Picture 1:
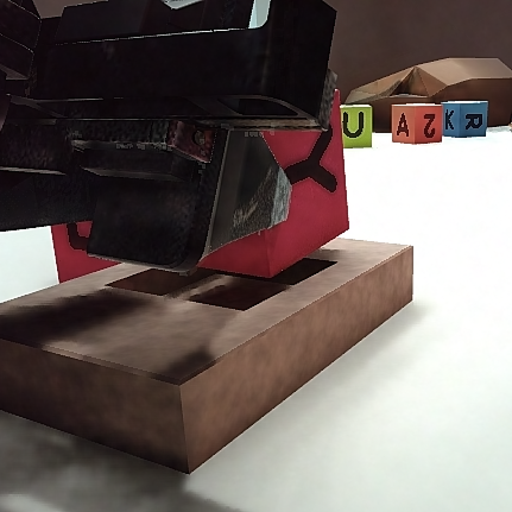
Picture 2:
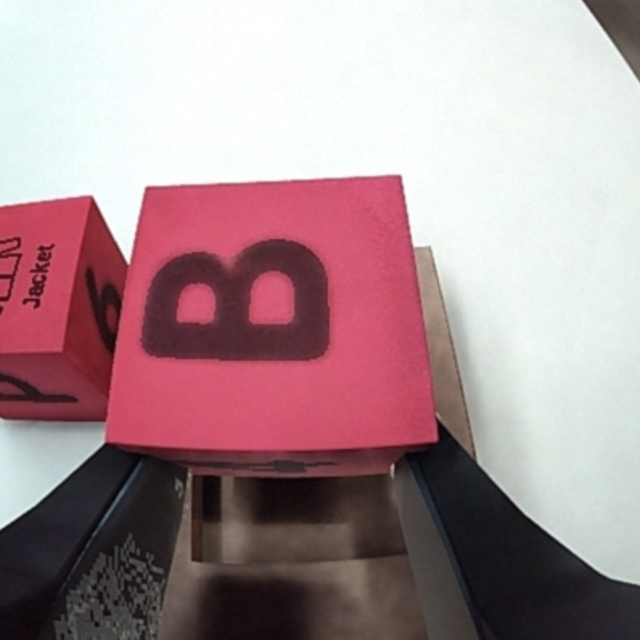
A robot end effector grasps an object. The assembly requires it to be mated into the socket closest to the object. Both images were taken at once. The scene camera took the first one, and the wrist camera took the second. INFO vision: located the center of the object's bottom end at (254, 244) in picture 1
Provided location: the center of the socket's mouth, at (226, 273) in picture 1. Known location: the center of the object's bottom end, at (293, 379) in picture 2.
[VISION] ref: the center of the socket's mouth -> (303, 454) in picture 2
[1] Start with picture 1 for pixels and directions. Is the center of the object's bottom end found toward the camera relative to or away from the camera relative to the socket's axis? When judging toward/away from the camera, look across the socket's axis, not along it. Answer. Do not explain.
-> away

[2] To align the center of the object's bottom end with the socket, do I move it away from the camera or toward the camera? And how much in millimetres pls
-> toward, 15.4 mm

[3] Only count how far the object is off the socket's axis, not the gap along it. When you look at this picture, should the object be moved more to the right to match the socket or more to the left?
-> left

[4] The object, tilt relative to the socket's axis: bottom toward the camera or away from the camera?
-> away

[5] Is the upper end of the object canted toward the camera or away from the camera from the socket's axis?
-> toward

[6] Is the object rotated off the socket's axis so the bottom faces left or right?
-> right

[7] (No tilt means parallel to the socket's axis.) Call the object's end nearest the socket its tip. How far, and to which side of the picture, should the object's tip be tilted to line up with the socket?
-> 4° to the left

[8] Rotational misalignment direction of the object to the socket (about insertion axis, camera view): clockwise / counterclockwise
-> clockwise

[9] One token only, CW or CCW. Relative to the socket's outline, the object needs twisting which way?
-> CCW
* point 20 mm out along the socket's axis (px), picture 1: (222, 214)
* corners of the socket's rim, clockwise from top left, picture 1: (102, 285), (214, 246), (339, 262), (244, 311)
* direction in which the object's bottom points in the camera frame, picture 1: [0.08, 0.92, 0.39]
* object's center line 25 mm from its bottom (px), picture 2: (282, 348)
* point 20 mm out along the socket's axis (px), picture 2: (297, 433)
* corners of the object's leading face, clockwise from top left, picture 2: (202, 293), (385, 286), (402, 472), (190, 474)
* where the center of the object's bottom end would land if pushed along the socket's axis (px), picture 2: (295, 387)
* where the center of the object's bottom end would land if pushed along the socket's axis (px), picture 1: (255, 259)
